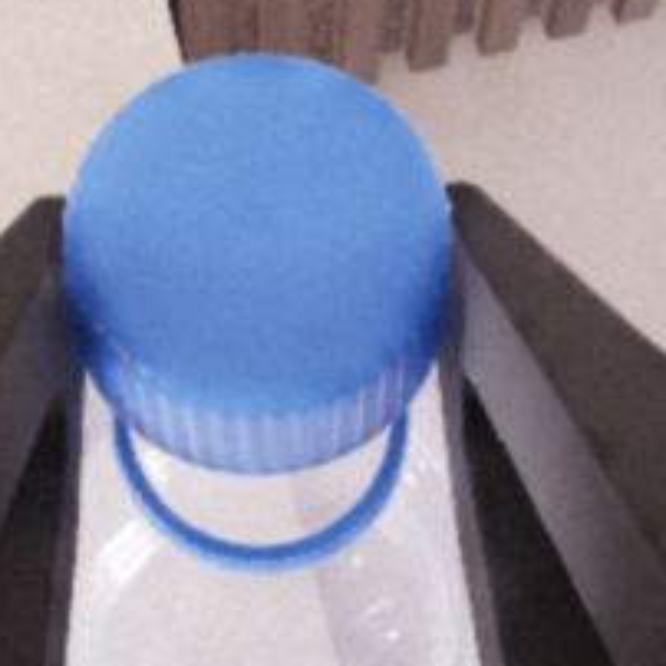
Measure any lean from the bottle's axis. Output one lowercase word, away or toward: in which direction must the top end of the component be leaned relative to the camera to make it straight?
toward
